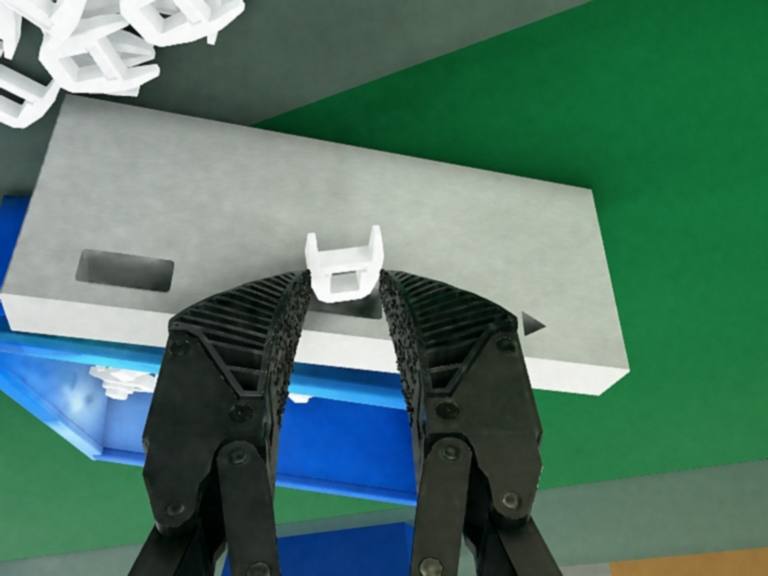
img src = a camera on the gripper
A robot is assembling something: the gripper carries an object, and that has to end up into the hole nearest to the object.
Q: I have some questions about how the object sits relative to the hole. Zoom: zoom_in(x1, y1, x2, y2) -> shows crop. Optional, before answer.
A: zoom_in(250, 200, 430, 380)
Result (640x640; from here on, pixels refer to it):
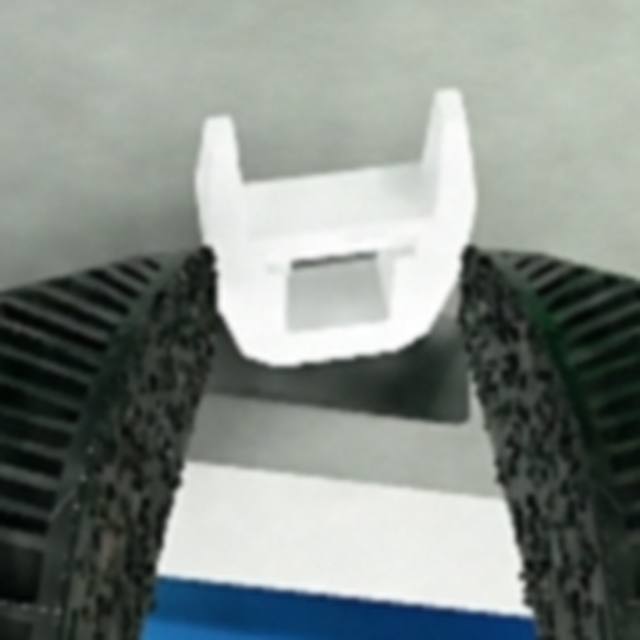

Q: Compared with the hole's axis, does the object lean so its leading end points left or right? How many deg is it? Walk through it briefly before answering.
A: Leading end at x=330, y=330
20 mm back along its center line: x=335, y=202
If it were straight, that would be at x=381, y=208
The difference has a component of 44.4 px left
At about 11.88 px/mm, that's 44.4 / 11.88 = 3.7 mm
Its tail end leans asin(3.7 / 20) = 11° that way, so its leading end points right
Final answer: 11 degrees right

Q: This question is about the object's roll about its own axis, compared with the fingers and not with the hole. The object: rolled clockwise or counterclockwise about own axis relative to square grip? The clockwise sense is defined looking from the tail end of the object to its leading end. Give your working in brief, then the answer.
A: Across its leading end, its midline runs from x=251, y=341 to x=409, y=319
Square in the fingers, that would run from x=250, y=329 to x=410, y=331
So it's rolled about 10° counterclockwise
Final answer: counterclockwise

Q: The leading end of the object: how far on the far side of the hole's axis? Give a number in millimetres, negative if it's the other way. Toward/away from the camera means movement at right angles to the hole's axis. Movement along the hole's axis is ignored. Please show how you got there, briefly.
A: Leading end at x=330, y=330, hole at x=325, y=352
Gap along the axis ≈ 4.3 mm
Pushed straight in, it lands at x=320, y=354
Its miss has a component of 3.5 px closer to the camera
Scale that way ≈ 9.07 px/mm
Offset = 3.5 / 9.07 = 0.4 mm
Final answer: -0.4

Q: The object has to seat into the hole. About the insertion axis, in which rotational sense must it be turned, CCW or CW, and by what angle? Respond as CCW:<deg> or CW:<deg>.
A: CW:11

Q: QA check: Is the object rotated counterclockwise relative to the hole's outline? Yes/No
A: Yes
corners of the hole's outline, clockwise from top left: x=181, y=277, x=469, y=317, x=470, y=427, x=173, y=389
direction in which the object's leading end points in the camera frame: [-0.07, 0.54, 0.84]
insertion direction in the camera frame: [-0.26, 0.52, 0.81]
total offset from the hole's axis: 0.5 mm
